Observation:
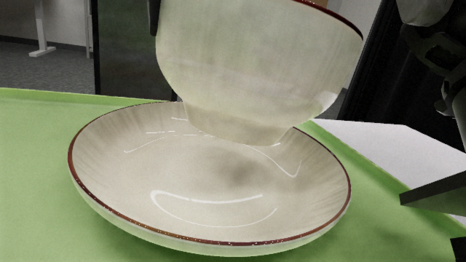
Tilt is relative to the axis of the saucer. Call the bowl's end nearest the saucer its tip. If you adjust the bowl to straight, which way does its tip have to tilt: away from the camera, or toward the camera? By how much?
Away from the camera, 10 degrees

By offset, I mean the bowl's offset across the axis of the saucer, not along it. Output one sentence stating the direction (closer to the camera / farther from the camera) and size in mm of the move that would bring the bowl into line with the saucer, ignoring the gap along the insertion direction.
Move it 12.9 mm farther from the camera.

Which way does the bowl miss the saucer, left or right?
right

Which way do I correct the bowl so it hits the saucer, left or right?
left

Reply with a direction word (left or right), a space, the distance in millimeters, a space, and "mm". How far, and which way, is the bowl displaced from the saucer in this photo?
right 7.7 mm

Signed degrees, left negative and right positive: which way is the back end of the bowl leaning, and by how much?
+4°

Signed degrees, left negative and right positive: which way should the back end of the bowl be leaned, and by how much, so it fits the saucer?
-4°

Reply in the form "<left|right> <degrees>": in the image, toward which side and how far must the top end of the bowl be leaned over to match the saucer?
left 4
